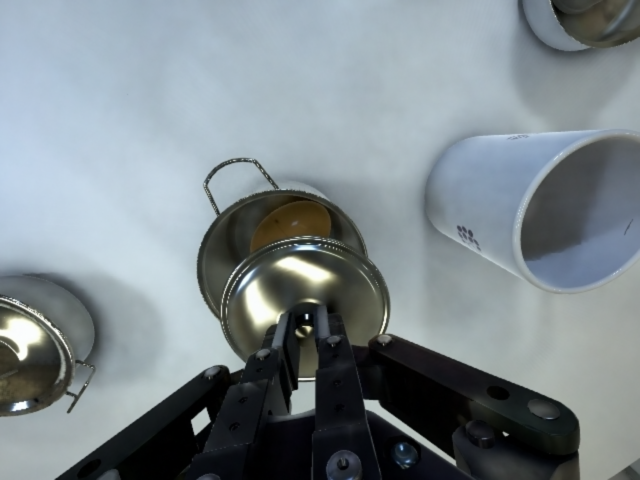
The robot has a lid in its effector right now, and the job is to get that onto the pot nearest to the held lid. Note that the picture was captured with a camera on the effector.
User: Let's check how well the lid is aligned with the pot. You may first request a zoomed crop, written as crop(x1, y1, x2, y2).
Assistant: crop(110, 40, 480, 410)
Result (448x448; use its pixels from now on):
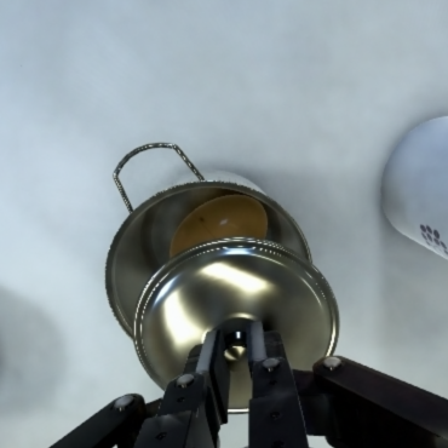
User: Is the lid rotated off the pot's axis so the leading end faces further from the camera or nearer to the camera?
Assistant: nearer
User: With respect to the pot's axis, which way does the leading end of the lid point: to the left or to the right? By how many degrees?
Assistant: 3° right
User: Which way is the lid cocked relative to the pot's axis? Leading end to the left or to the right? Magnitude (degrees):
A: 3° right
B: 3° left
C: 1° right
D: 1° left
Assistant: A
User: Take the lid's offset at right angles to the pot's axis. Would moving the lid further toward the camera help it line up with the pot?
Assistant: Yes
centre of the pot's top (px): (212, 284)
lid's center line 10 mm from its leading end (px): (238, 347)
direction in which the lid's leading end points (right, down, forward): [-0.06, -0.34, 0.94]
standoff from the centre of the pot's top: 5 mm
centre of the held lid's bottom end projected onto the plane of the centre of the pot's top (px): (237, 327)
